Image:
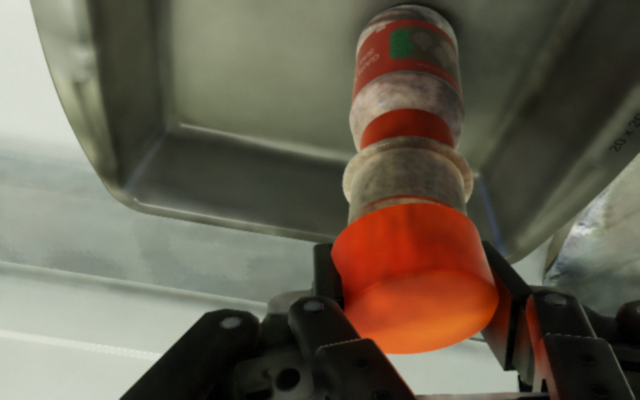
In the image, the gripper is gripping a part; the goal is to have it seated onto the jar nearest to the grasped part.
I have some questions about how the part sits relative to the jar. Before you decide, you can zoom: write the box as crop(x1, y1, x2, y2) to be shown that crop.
crop(250, 90, 500, 340)
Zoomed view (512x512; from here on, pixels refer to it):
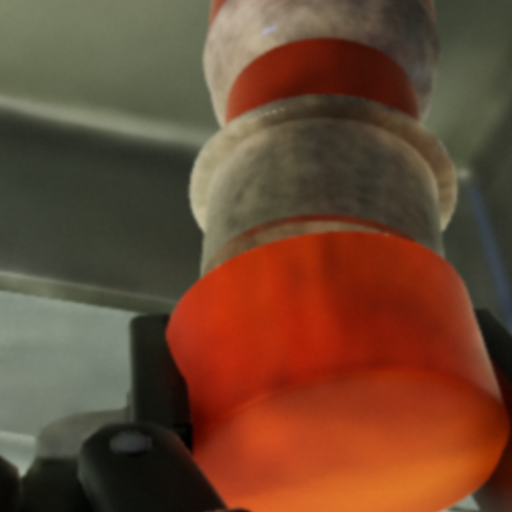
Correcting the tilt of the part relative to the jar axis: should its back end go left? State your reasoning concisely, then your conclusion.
Leading end at [315, 329]
20 mm back along its center line: [340, 451]
If it were straight, that would be at [317, 450]
The difference has a component of 23.8 px right
At about 7.69 px/mm, that's 23.8 / 7.69 = 3.1 mm
Its back end leans asin(3.1 / 20) = 9° that way, so its leading end points left
Answer: Yes
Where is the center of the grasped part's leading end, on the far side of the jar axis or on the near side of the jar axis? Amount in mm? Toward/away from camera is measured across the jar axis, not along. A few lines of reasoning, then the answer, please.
Leading end at [315, 329], jar at [321, 298]
Gap along the axis ≈ 13.0 mm
Pushed straight on, it lands at [314, 261]
Its miss has a component of 37.2 px to the near side
Scale that way ≈ 4.19 px/mm
Offset = 37.2 / 4.19 = 8.9 mm
Answer: Near side, 8.9 mm
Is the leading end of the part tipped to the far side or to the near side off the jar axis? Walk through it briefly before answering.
If it were straight, the part would be seen about 52° from end-on
It's seen about 55° from end-on
Its back end leans 55 - 52 = 3° to the far side, so its leading end points to the near side
Answer: Near side
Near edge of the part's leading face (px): [314, 230]
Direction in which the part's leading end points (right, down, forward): [-0.06, -0.74, 0.67]
